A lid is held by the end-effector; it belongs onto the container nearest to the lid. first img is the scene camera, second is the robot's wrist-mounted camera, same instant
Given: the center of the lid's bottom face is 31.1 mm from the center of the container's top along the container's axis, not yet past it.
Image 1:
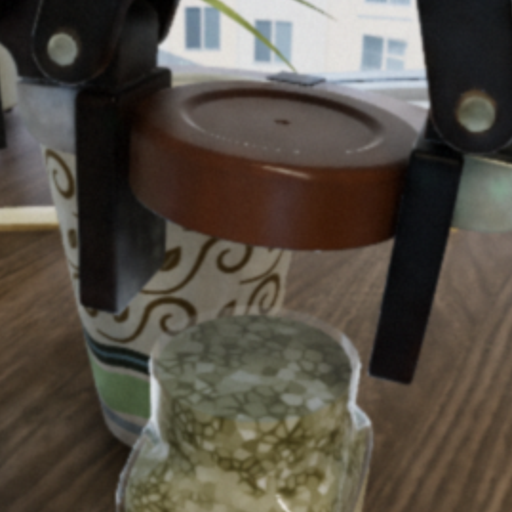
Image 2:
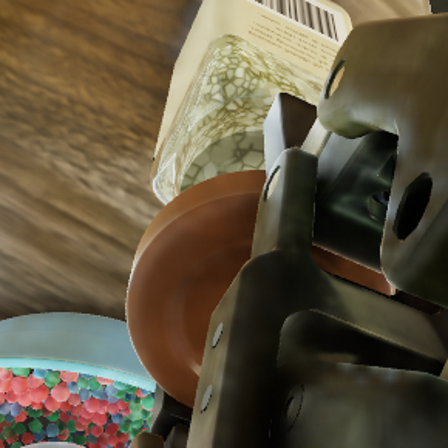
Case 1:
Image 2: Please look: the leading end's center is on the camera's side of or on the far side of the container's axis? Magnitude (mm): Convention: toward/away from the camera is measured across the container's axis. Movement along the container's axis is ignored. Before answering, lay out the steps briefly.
Image 2: leading end at (258, 286), container at (260, 208)
Image 1: leading end at (273, 188), container at (255, 356)
Let g be the gap along the axis, d the offset away from image 2's camera, and s the offset to the right in image 2
s ≈ -0.4 mm
In image 2 it looks 13.7 mm out along the axis: 0.5 g + 0.87 d = 13.7
In image 1 it looks 26.3 mm out along the axis: 0.83 g - 0.09 d - 0.54 s = 26.3
Solving: g = 31.2 mm, d = -2.2 mm
Answer: camera's side, 2.2 mm
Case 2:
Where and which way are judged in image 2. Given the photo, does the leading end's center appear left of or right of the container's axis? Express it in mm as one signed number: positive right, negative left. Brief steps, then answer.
Leading end at (258, 286), container at (260, 208)
Gap along the axis ≈ 31.1 mm
Pushed straight on, it lands at (258, 199)
Its miss has a component of 1.9 px left
Scale that way ≈ 4.85 px/mm
Offset = 1.9 / 4.85 = 0.4 mm
Answer: -0.4
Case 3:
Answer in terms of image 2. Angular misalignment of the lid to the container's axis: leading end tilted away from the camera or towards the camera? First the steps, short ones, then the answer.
If it were straight, the lid would be seen about 35° from end-on
It's seen about 30° from end-on
Its tail end leans 35 - 30 = 5° towards the camera, so its leading end points away from the camera
Answer: away
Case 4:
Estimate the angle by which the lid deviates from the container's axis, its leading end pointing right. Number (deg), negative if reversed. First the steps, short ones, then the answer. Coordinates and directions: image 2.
Leading end at (258, 286)
10 mm back along its center line: (260, 316)
If it were straight, that would be at (258, 320)
The difference has a component of 1.5 px right
At about 5.97 px/mm, that's 1.5 / 5.97 = 0.3 mm
Its tail end leans asin(0.3 / 10) = 2° that way, so its leading end points left
Answer: -2
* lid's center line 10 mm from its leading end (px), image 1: (281, 127)
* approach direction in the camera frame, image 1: [-0.01, 0.82, 0.57]
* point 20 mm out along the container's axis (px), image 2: (260, 261)
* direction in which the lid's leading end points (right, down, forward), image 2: [-0.06, -0.50, 0.87]
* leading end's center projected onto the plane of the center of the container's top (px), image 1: (267, 354)
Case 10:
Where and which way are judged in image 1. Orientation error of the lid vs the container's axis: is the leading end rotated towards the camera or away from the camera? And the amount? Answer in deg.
away, 1°
